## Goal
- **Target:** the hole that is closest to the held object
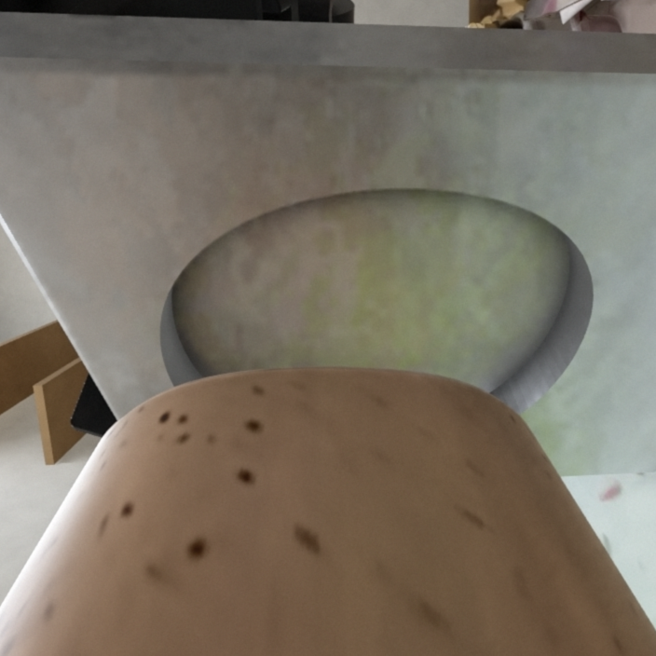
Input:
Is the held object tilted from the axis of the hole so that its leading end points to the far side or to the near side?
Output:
far side
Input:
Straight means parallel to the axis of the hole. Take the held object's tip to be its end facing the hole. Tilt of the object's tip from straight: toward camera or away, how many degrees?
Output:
Away, 2°
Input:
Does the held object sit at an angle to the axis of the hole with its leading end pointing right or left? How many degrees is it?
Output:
right, 1 deg
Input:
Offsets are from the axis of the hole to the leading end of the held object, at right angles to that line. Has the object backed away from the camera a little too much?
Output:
Yes
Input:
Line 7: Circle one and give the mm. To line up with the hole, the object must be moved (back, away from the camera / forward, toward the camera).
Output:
Forward, toward the camera, 8 mm
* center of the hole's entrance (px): x=376, y=369
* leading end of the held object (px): x=321, y=485
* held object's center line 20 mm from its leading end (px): x=323, y=611
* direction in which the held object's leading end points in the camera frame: [-0.05, -0.68, 0.73]
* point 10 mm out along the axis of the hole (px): x=382, y=411
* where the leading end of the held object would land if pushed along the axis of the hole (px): x=318, y=395
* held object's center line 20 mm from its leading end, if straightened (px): x=325, y=612
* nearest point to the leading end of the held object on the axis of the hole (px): x=390, y=460
